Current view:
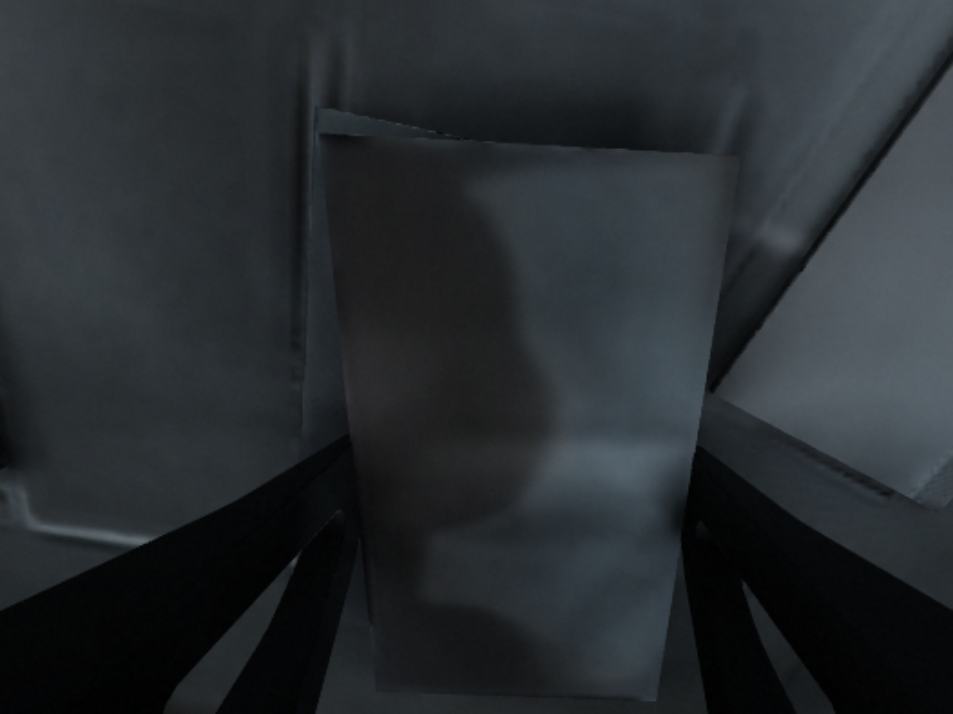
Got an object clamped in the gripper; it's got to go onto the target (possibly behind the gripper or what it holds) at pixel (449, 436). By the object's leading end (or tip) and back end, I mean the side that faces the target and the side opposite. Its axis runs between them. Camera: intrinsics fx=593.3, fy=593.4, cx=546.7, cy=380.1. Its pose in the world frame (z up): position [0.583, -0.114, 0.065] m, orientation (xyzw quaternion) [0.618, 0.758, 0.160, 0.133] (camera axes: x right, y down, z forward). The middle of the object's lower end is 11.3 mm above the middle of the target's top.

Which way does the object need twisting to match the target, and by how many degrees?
Clockwise, 9°

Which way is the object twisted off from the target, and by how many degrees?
Counterclockwise, 9°

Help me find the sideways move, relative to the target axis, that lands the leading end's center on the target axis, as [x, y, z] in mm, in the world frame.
[2.3, -15.6, 0.0]

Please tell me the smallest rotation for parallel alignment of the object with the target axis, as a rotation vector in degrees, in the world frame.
[0, 1, 0]

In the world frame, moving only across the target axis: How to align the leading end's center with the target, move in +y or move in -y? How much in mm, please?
-y, 15.6 mm
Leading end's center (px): (523, 469)
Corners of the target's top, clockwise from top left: (312, 103), (671, 182), (540, 654), (291, 617)
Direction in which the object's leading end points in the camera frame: [0.00, -0.40, 0.92]
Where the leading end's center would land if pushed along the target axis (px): (526, 440)
